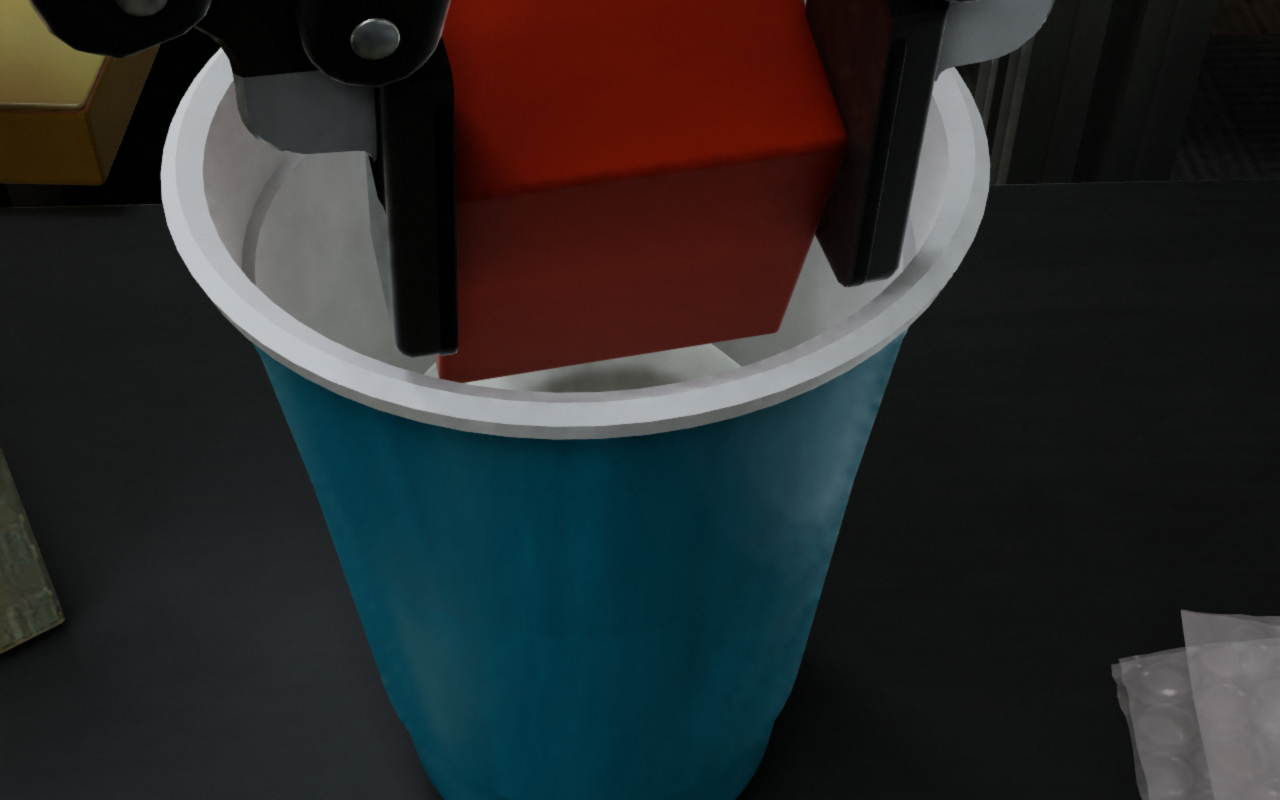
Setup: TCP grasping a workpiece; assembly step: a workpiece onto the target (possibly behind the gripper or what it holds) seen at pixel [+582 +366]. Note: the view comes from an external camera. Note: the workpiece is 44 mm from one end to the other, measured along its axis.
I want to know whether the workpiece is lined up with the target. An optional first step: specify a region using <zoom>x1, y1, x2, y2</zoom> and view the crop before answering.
<zoom>200, 0, 940, 740</zoom>
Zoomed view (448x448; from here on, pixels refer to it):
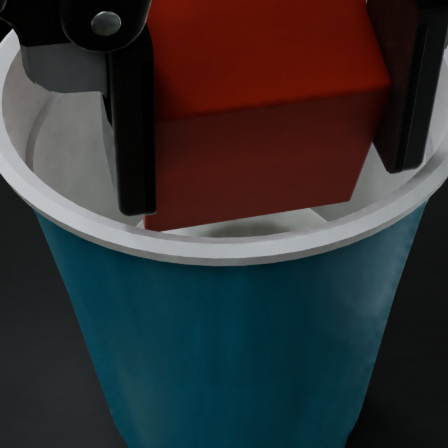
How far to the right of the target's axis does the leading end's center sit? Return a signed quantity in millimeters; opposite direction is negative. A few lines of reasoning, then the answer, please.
Leading end at [228, 129], target at [231, 221]
Gap along the axis ≈ 26.2 mm
Pushed straight on, it lands at [230, 217]
Its miss has a component of 0.9 px to the left
Scale that way ≈ 4.3 px/mm
Offset = 0.9 / 4.3 = 0.2 mm
Answer: -0.2
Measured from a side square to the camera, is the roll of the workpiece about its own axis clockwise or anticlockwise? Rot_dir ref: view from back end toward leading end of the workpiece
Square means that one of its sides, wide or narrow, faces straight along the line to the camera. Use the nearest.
Anticlockwise
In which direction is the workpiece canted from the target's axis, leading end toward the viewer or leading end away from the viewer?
Away
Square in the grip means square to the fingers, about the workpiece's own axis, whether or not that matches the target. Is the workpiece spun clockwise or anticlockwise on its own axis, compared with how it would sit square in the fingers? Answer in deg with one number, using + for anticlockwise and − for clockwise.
0
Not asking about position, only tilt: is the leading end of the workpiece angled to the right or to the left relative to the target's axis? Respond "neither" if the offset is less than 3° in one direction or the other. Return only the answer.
Left
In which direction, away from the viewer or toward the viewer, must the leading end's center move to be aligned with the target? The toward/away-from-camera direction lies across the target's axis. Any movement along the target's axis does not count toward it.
Toward
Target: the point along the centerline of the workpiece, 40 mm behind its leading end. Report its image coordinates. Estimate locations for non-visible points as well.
[243, 13]
